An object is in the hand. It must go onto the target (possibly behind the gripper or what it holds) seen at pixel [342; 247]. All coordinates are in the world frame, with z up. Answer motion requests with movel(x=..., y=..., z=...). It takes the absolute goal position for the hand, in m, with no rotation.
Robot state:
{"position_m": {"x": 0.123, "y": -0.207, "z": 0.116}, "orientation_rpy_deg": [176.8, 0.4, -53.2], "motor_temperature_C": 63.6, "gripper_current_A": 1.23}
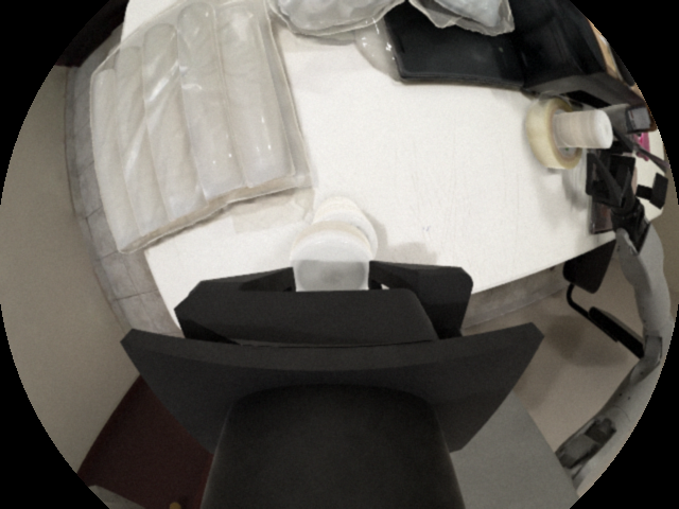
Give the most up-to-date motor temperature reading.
63.6 C
